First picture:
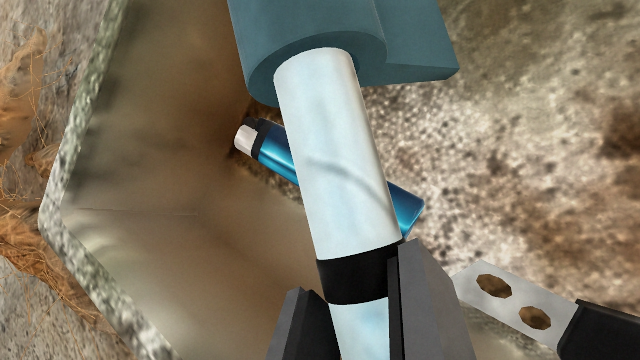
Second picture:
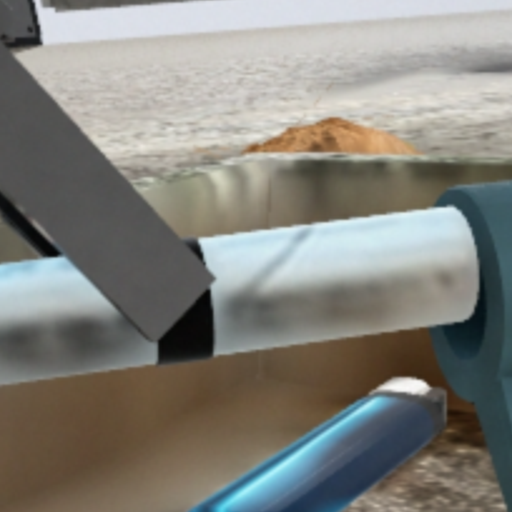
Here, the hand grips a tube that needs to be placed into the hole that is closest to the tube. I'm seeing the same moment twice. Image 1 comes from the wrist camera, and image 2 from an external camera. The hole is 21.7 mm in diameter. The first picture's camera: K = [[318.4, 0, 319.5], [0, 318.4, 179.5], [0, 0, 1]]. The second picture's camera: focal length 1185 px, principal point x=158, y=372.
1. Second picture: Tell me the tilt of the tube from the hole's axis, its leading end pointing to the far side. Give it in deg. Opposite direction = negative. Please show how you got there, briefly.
If it were straight, the tube would be seen about 69° from end-on
It's seen about 70° from end-on
Its back end leans 70 - 69 = 1° to the far side, so its leading end points to the near side
So: -1
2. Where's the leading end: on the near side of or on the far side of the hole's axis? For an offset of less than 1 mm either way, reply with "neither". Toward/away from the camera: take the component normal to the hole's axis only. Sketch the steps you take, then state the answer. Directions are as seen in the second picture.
The second picture: leading end at x=457, y=263, hole at x=459, y=296
The first picture: leading end at x=312, y=70, hole at x=318, y=77
Let g be the gap along the axis, d the offset away from the second picture's camera, and s the offset downward in the second picture
s ≈ -5.3 mm
In the second picture it looks -0.1 mm out along the axis: 0.93 g + 0.36 d + 0.01 s = -0.1
In the first picture it looks -0.9 mm across the axis (right is positive): -0.82 d + 0.57 s = -0.9
Solving: g = 1.0 mm, d = -2.6 mm
So: Near side
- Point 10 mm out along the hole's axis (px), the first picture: x=328, y=113
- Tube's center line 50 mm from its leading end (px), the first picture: x=369, y=283
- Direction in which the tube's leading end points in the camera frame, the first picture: [-0.25, -0.96, 0.12]
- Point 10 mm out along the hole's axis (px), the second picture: x=401, y=302
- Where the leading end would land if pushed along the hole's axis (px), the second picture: x=462, y=263
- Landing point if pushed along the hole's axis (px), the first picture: x=311, y=66
